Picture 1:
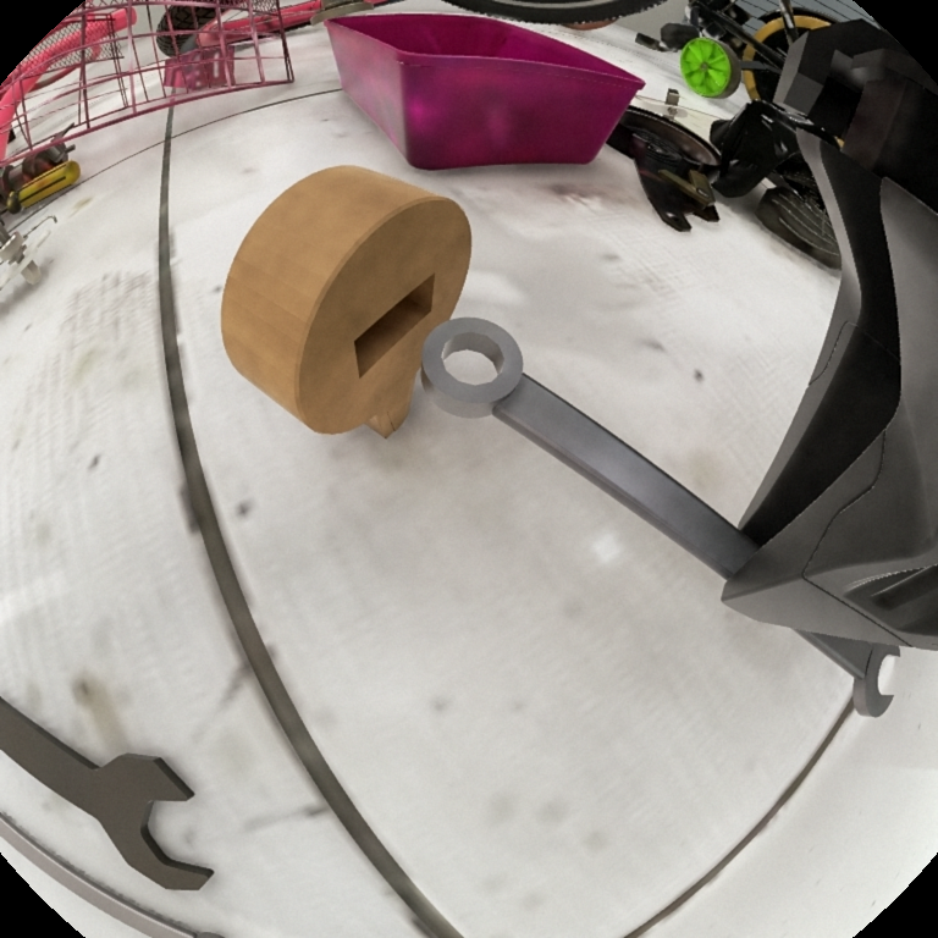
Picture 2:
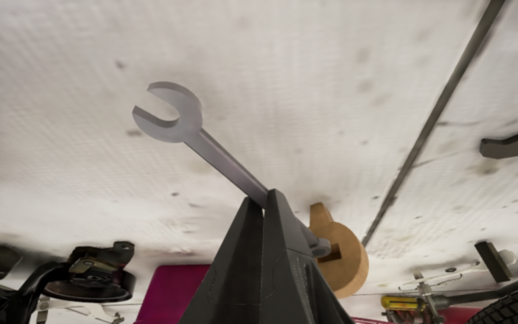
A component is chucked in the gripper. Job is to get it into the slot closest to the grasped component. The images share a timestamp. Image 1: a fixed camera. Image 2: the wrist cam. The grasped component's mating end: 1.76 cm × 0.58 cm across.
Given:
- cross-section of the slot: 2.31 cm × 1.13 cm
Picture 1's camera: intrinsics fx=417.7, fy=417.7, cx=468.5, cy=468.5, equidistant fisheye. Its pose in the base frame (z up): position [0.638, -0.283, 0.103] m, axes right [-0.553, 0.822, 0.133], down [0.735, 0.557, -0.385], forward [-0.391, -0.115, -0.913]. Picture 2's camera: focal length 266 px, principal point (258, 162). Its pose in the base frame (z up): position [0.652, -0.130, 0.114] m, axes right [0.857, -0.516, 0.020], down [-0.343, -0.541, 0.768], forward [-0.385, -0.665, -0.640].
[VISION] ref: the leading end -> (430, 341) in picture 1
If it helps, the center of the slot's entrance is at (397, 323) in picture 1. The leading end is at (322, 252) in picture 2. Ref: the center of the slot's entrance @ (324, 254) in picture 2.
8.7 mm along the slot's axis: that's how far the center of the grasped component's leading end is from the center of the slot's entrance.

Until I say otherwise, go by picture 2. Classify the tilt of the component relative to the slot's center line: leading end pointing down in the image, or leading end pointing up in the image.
Down
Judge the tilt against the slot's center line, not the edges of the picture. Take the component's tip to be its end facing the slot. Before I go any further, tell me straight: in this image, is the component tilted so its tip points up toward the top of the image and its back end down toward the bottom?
No
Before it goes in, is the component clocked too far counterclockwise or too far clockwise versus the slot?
counterclockwise
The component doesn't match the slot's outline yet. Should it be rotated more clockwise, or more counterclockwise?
It should be rotated more clockwise.
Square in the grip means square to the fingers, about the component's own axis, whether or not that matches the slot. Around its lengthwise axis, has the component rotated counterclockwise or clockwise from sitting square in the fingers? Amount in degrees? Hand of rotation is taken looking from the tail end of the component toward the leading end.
Counterclockwise, 9°
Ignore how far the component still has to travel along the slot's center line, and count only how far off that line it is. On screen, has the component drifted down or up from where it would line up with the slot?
Down
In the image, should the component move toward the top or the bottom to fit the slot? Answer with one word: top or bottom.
top
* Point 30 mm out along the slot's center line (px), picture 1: (530, 405)
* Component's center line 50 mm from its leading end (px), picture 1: (662, 494)
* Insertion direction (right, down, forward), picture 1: [-0.82, -0.56, 0.12]
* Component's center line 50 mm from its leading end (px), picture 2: (288, 222)
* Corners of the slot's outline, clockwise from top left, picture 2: (308, 249), (338, 242), (341, 258), (310, 264)
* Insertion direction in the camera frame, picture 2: [0.52, 0.54, 0.66]
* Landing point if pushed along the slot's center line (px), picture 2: (326, 256)
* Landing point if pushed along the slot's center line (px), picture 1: (393, 319)
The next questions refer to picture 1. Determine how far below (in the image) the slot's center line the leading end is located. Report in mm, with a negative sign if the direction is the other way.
-0.3
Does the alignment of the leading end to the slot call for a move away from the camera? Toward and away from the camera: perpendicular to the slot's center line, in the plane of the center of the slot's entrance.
Yes
